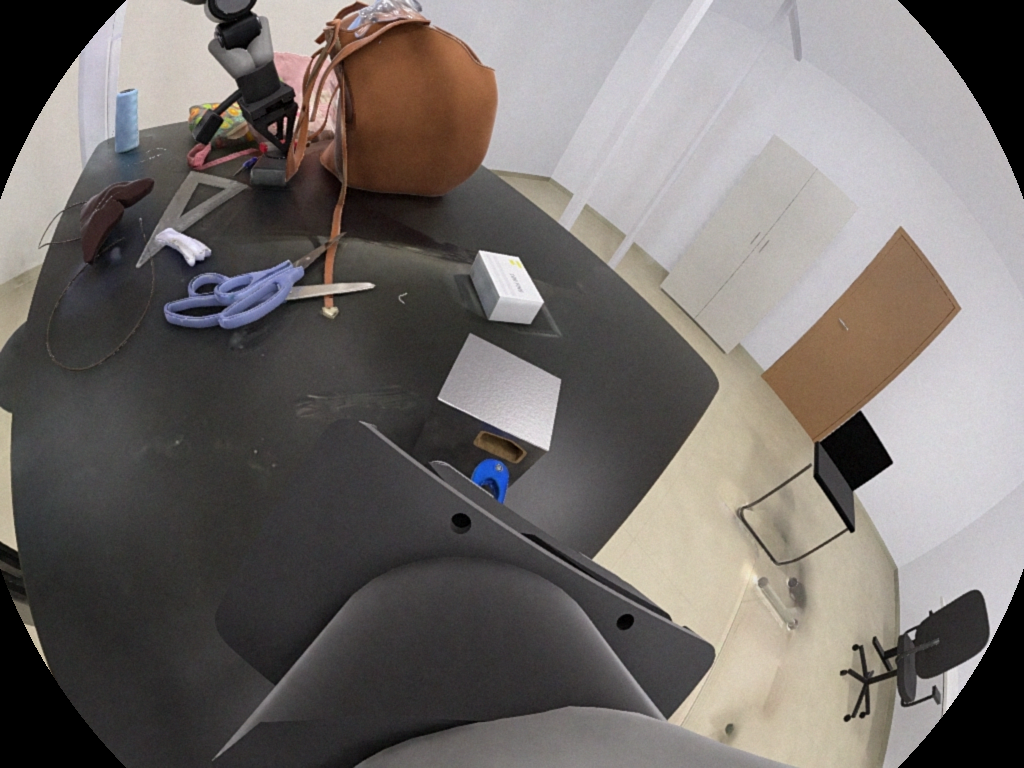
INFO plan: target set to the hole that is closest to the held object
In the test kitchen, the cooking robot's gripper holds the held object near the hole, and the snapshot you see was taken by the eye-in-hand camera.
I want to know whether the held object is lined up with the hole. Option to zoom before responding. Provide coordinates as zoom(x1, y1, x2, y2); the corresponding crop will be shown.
zoom(440, 400, 550, 510)
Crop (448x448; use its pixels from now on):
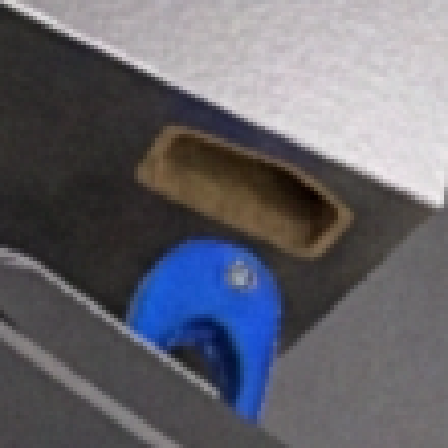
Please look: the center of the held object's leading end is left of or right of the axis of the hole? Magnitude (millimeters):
0 mm
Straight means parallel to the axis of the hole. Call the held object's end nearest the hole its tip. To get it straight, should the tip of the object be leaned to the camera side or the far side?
Lean it 5° to the far side.
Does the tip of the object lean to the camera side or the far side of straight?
It leans to the camera side, by 5°.
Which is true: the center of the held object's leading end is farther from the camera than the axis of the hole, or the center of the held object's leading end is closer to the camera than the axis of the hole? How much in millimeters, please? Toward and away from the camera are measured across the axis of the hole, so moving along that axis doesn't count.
0 mm
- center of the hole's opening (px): [248, 190]
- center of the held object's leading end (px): [226, 255]
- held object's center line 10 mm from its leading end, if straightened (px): [207, 320]
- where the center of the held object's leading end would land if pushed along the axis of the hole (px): [245, 190]
